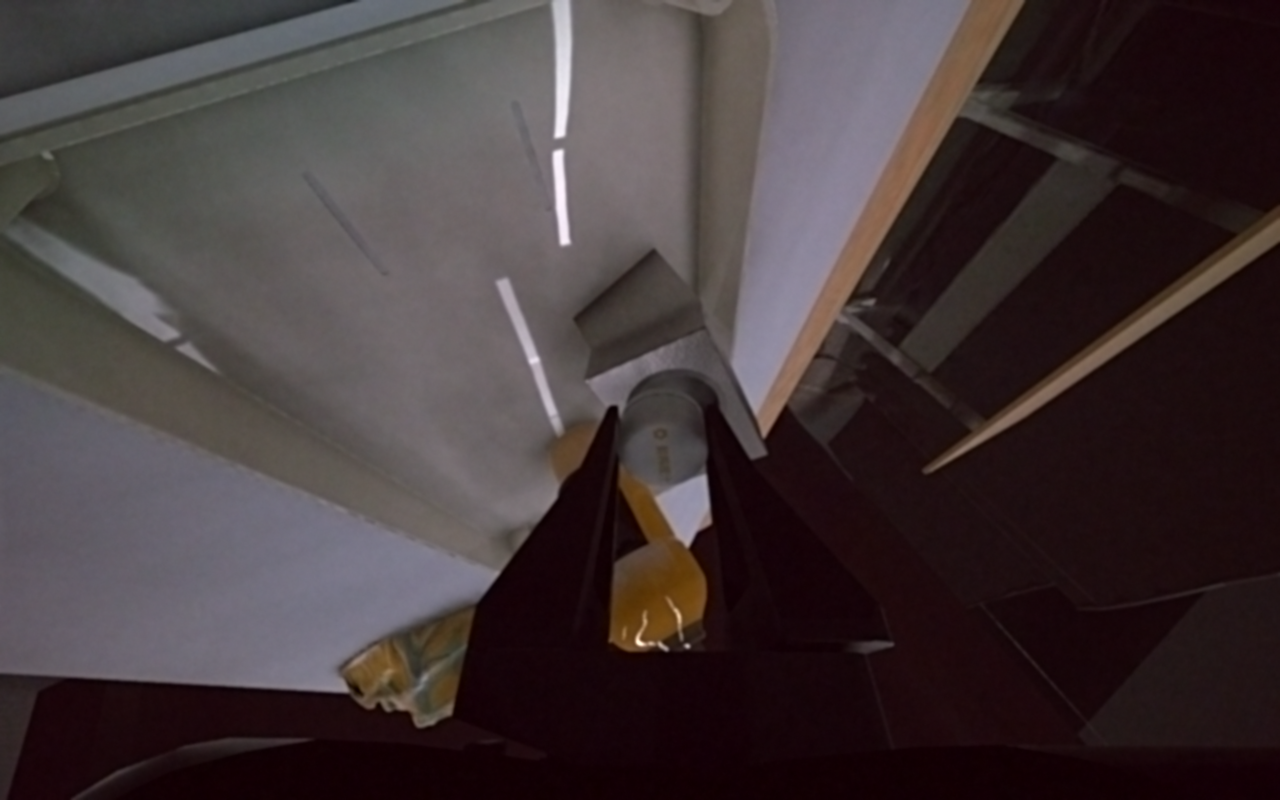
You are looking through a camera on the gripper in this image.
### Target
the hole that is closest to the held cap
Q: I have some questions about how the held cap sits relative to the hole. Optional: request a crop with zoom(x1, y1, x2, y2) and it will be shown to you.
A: zoom(580, 280, 800, 500)
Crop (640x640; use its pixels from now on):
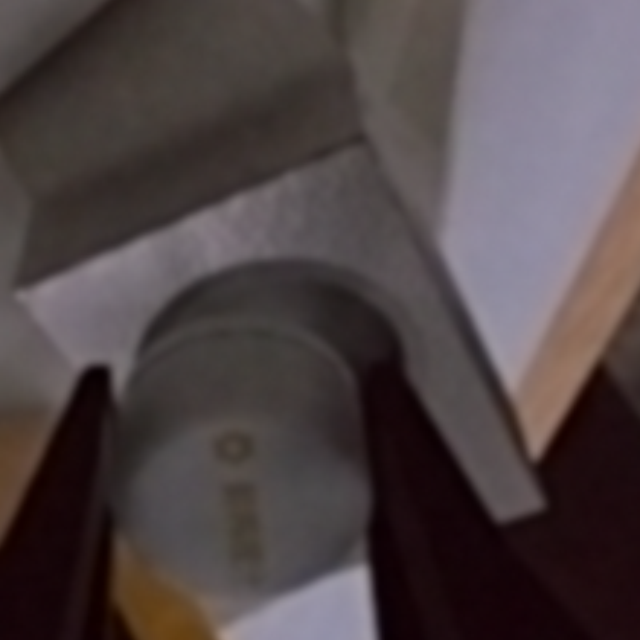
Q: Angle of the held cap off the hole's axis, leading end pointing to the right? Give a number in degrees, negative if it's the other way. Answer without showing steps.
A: -1
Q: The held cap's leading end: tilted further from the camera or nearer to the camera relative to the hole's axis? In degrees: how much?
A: 6 degrees further
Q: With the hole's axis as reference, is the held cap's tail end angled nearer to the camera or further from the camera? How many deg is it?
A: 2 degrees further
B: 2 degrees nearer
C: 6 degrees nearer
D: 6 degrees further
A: C
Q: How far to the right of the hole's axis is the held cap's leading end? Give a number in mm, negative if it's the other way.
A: -5.9
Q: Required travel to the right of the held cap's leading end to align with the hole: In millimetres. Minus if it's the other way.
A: 5.9
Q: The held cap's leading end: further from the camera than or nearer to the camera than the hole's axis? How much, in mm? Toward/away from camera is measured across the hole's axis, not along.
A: 8.0 mm nearer
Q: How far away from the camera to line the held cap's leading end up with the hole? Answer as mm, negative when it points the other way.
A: 8.0
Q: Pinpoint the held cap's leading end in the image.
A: [237, 416]
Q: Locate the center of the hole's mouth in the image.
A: [279, 379]
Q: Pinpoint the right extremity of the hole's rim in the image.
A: [408, 373]
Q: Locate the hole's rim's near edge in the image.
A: [275, 275]
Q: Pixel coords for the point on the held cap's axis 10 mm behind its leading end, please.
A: [239, 464]
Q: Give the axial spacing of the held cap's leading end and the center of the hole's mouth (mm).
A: 16.4
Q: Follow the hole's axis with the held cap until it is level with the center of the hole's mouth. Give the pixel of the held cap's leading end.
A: [235, 337]
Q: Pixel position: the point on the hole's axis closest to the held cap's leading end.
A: [285, 459]
